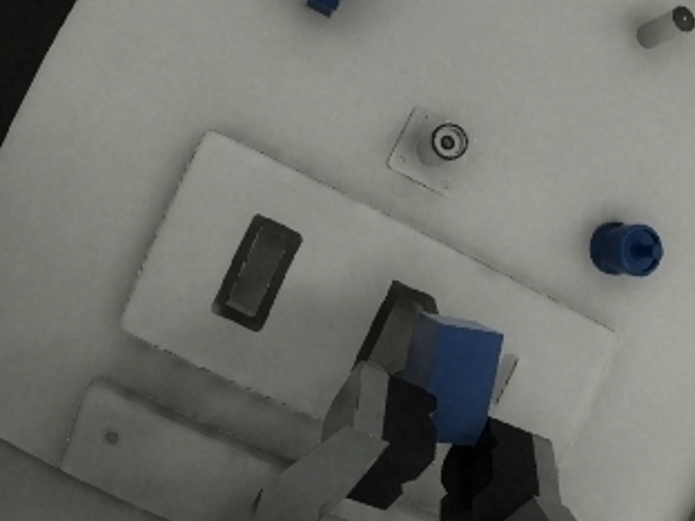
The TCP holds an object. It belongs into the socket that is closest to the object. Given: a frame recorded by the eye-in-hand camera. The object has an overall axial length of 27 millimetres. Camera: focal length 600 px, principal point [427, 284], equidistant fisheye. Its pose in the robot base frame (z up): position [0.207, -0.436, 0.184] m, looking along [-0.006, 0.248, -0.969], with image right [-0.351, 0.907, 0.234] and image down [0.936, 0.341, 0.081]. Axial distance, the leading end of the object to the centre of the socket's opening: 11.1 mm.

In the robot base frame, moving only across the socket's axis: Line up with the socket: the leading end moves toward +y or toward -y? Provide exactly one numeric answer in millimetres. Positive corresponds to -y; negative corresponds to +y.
3.9
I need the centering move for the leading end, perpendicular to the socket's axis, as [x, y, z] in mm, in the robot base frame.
[-1.2, -3.9, 0.0]
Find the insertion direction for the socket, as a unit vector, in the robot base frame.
[0.00, 0.00, -1.00]
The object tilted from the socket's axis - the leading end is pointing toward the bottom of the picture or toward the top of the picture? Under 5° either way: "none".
none
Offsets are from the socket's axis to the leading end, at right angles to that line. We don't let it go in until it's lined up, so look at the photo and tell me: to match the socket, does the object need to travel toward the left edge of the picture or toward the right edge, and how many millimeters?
Toward the left edge, 3.2 mm
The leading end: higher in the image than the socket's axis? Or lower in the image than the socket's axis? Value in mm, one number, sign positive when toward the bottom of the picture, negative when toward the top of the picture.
2.6
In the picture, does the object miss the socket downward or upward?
It misses downward in the picture.
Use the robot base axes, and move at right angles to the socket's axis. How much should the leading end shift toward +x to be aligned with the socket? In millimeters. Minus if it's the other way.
-1.2
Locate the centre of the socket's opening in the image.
[400, 338]
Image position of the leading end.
[424, 358]
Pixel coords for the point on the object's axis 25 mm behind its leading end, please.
[458, 385]
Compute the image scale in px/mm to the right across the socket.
4.2
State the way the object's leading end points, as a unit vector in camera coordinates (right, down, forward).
[-0.25, -0.08, 0.97]
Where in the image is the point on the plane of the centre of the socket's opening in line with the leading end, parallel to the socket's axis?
[414, 349]
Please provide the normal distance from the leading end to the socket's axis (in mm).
4.1 mm
